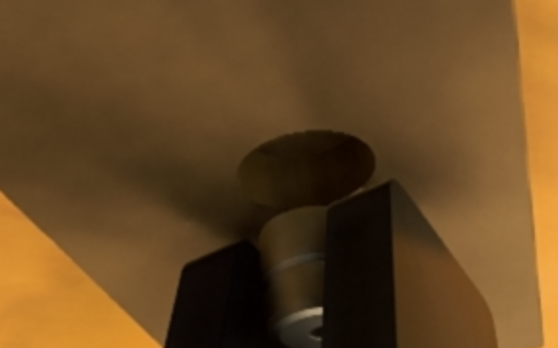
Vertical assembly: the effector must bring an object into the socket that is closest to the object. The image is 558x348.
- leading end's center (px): (310,231)
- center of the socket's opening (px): (306,171)
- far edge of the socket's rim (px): (311,207)
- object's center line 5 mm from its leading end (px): (316,276)
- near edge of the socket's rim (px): (300,131)
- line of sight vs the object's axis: 60°
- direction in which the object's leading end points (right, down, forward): [-0.09, -0.80, 0.59]
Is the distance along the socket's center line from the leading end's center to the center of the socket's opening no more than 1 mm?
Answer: no
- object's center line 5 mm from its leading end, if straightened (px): (317,276)
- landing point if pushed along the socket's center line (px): (306,198)
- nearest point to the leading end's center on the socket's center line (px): (311,206)
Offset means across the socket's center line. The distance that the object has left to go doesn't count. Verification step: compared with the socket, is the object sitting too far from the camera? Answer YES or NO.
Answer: YES
